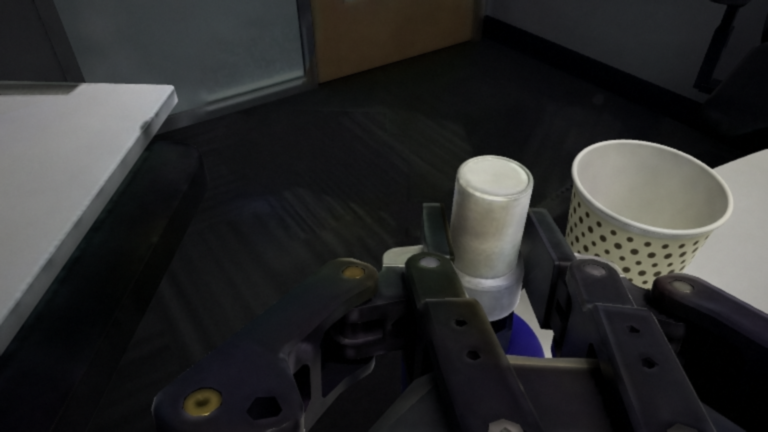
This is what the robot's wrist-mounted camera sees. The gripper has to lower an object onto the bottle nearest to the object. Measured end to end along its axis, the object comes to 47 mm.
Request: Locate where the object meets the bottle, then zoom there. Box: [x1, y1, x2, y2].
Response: [340, 100, 630, 390]
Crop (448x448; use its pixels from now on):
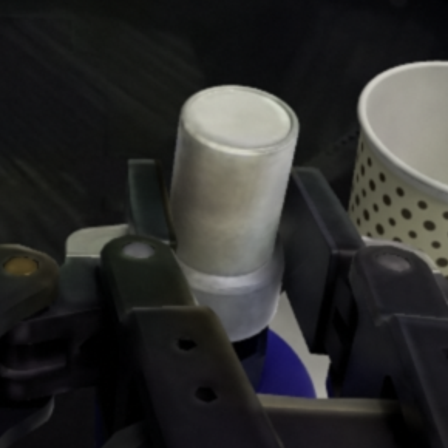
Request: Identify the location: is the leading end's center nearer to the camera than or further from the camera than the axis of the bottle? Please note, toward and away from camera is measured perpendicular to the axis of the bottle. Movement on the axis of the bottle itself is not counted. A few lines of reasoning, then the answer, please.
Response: Leading end at (209, 291), bottle at (215, 328)
Gap along the axis ≈ 3.2 mm
Pushed straight on, it lands at (208, 301)
Its miss has a component of 25.3 px further from the camera
Scale that way ≈ 3.46 px/mm
Offset = 25.3 / 3.46 = 7.3 mm
=> Further
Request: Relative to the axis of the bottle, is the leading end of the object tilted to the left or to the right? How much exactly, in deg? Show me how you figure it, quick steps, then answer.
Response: Leading end at (209, 291)
30 mm back along its center line: (228, 187)
If it were straight, that would be at (225, 186)
The difference has a component of 2.5 px to the right
At about 5.23 px/mm, that's 2.5 / 5.23 = 0.5 mm
Its tail end leans asin(0.5 / 30) = 1° that way, so its leading end points to the left
=> Left, 1°
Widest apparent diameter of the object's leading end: 135 px
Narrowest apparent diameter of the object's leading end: 96 px
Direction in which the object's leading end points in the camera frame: [-0.01, 0.77, 0.64]
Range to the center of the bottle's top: 17.9 cm
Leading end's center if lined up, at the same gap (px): (217, 318)
